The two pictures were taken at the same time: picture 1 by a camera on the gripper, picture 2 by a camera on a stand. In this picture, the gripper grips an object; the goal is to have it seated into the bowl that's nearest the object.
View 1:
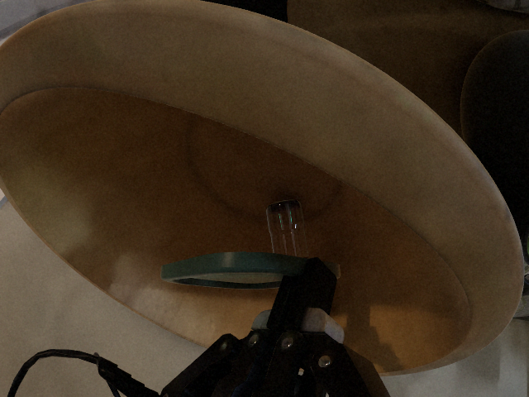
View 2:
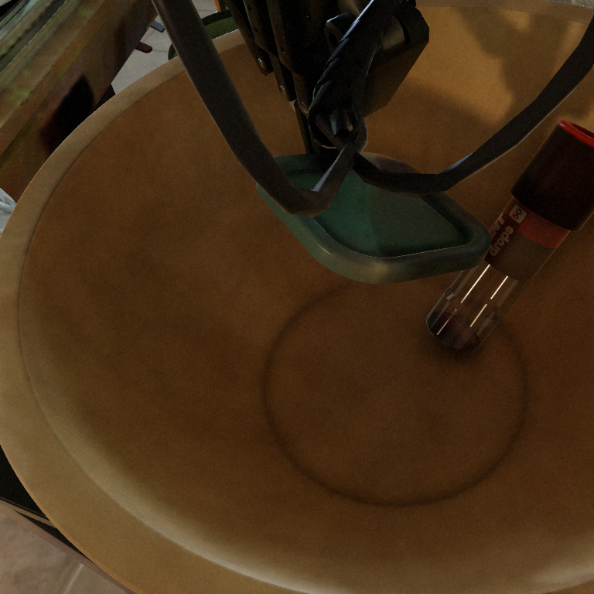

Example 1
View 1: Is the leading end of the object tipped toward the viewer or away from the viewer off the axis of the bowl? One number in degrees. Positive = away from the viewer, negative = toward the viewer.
-14
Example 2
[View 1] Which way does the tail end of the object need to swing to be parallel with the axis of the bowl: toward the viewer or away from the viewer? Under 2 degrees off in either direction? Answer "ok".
toward
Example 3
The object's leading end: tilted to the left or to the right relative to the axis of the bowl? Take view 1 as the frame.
left
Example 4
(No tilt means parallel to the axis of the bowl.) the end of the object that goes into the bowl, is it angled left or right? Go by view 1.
left
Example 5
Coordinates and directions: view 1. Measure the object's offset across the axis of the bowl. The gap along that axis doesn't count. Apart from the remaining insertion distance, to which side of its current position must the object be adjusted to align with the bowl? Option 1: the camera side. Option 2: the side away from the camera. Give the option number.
2
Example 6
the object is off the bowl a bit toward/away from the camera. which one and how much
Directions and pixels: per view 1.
toward, 18 mm
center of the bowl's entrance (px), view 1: (226, 242)
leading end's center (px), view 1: (249, 270)
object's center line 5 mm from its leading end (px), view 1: (249, 278)
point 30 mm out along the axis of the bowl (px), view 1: (210, 278)
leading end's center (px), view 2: (370, 215)
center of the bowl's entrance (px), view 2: (389, 288)
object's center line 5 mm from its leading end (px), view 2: (373, 205)
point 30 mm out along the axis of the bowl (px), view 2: (387, 242)
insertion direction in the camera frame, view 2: [0.15, 0.62, 0.77]
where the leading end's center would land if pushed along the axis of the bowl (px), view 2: (372, 247)
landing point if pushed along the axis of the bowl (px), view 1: (259, 242)
